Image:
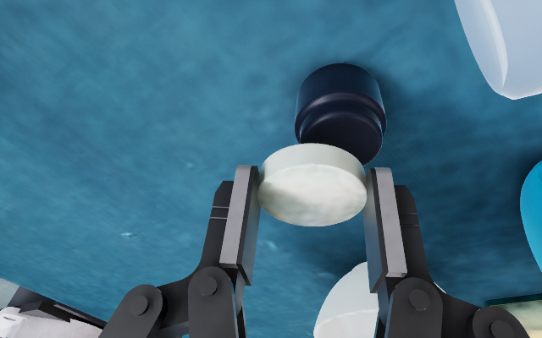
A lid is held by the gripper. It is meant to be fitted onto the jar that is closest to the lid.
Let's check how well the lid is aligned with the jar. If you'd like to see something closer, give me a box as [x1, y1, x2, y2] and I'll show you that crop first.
[200, 10, 440, 250]
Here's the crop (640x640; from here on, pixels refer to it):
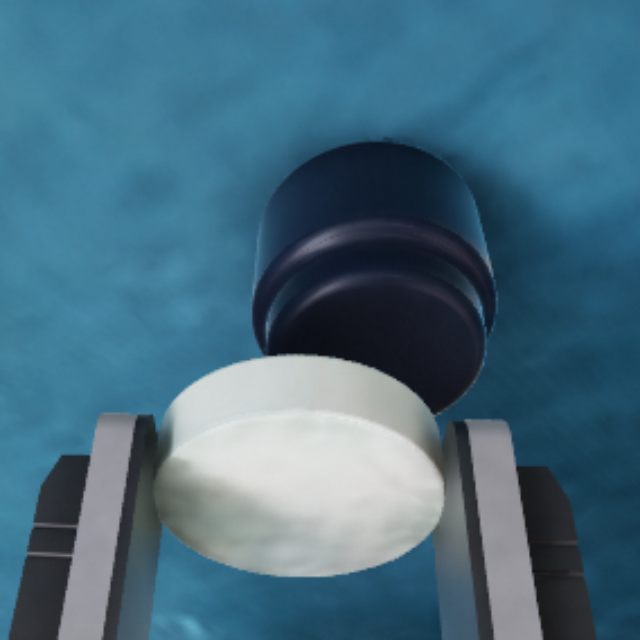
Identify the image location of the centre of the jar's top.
(374, 362)
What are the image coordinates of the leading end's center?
(296, 447)
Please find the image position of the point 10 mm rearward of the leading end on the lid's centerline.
(295, 505)
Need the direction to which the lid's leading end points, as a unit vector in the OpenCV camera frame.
[0.08, -0.78, 0.62]
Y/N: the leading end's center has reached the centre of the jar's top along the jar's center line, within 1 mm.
no
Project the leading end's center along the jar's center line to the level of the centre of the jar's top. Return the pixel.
(298, 353)
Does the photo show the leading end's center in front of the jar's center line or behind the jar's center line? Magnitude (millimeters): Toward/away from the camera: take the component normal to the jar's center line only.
3 mm in front
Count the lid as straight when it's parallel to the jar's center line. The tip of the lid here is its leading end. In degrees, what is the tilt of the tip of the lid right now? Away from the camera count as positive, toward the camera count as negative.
-4°
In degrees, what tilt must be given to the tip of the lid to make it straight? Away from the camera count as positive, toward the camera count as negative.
+4°
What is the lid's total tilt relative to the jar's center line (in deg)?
4
